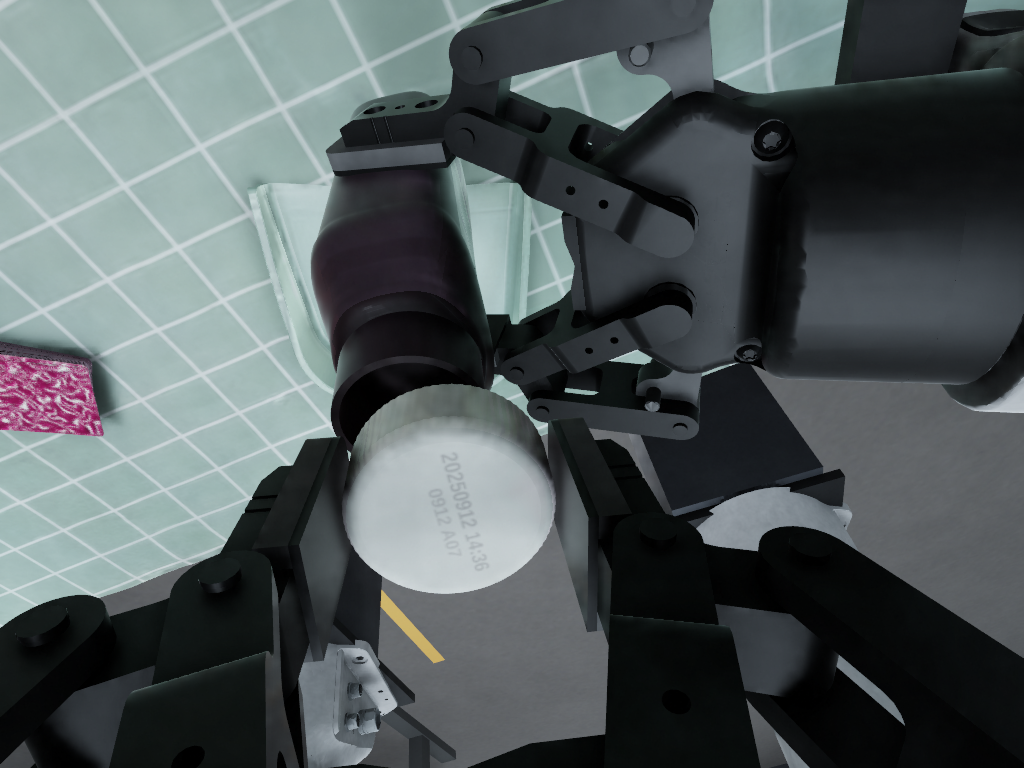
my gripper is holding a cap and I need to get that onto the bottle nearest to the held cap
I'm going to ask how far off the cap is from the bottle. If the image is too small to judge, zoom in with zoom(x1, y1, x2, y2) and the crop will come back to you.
zoom(250, 290, 660, 700)
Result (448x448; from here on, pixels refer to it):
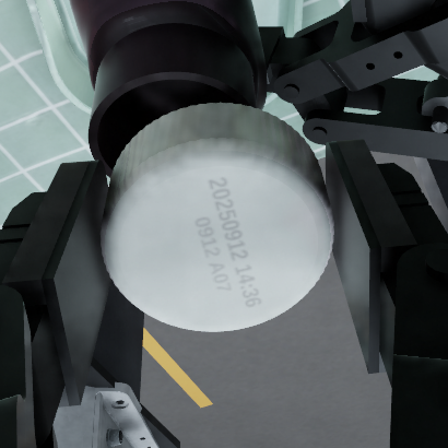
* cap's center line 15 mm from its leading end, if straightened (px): (221, 259)
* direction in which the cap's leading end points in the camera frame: [-0.11, -0.44, 0.89]
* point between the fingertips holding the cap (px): (220, 209)
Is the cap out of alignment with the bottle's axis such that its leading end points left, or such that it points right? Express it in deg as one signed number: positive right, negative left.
+1
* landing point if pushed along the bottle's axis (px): (215, 151)
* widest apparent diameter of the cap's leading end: 214 px
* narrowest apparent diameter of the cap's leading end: 178 px
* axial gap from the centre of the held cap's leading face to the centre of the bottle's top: 13 mm
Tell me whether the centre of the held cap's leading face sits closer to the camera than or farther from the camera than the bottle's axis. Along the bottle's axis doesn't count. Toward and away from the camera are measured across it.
farther
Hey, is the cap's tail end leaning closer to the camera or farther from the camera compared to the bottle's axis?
closer
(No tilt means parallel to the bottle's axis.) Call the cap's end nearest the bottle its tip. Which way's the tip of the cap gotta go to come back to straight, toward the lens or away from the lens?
Toward
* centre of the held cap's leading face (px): (218, 197)
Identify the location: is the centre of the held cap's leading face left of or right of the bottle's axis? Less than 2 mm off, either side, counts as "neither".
right
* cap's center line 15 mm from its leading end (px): (220, 245)
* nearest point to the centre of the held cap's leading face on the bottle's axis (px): (175, 186)
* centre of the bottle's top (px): (175, 140)
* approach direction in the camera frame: [-0.12, -0.63, 0.77]
